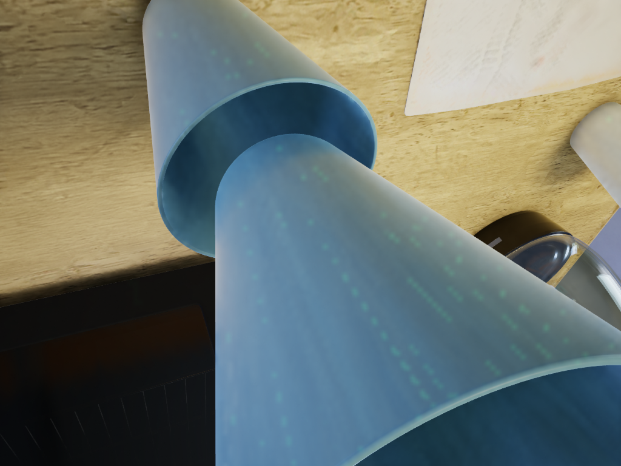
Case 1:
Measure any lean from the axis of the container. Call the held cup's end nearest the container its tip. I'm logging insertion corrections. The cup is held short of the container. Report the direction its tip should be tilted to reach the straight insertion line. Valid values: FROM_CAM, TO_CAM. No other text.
TO_CAM
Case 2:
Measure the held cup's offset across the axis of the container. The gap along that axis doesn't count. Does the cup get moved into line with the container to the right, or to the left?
left
